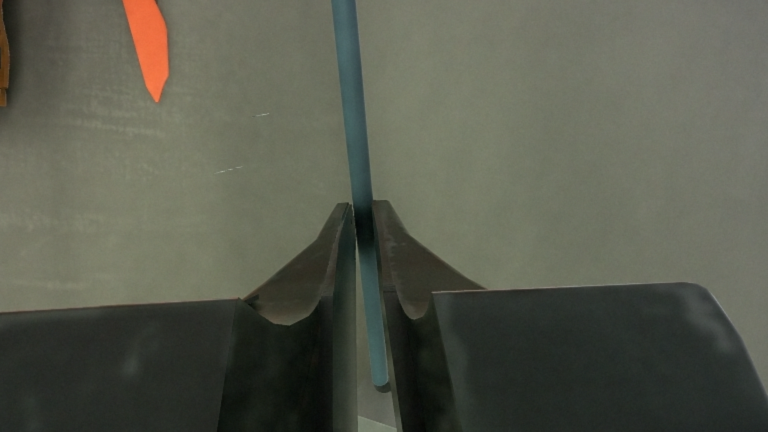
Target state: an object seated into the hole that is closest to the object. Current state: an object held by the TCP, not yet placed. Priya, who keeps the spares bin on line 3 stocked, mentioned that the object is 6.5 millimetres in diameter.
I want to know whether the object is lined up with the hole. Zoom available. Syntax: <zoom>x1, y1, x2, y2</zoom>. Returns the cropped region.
<zoom>310, 320, 420, 430</zoom>
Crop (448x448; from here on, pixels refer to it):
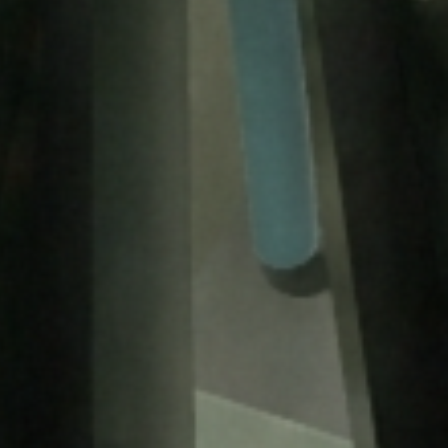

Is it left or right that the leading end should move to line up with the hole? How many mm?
Right, 1.7 mm

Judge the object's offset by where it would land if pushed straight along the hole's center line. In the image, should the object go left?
No

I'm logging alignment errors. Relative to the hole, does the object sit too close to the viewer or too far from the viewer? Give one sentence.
It sits too close to the viewer.

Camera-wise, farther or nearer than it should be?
Nearer

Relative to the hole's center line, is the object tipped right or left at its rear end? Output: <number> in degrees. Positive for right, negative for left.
-0.4

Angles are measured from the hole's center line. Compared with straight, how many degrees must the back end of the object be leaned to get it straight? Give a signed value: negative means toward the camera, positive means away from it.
+4.2°

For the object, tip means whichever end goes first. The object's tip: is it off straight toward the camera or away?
Away, by 4.2°.
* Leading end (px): [285, 244]
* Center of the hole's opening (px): [303, 259]
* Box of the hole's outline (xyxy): [260, 223, 346, 297]
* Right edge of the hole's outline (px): [346, 256]
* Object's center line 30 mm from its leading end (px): [268, 64]
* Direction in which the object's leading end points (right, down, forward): [0.05, 0.77, 0.64]
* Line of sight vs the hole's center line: 35.7 degrees
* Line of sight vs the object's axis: 32.0 degrees
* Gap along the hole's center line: 6.1 mm
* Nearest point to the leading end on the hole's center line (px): [300, 223]
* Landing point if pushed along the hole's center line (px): [288, 280]
